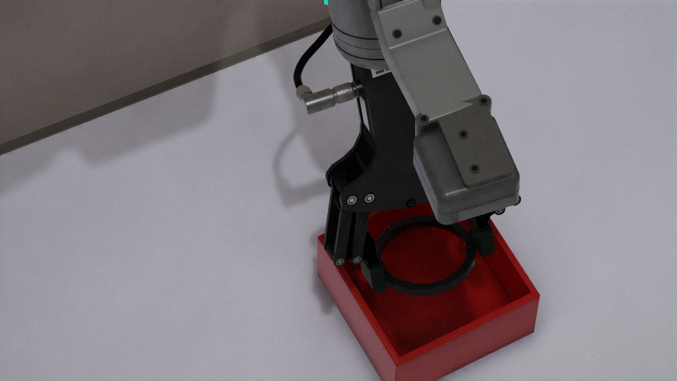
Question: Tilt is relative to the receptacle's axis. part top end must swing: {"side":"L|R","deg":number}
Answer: {"side":"R","deg":7}
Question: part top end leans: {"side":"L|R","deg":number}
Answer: {"side":"L","deg":7}
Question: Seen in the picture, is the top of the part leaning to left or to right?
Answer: left
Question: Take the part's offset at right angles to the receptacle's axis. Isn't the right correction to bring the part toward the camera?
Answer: No
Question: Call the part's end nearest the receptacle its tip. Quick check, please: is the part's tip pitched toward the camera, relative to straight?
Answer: Yes
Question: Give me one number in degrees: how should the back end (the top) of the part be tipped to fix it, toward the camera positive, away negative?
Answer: +14°
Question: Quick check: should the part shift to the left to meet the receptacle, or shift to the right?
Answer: It should shift to the right.
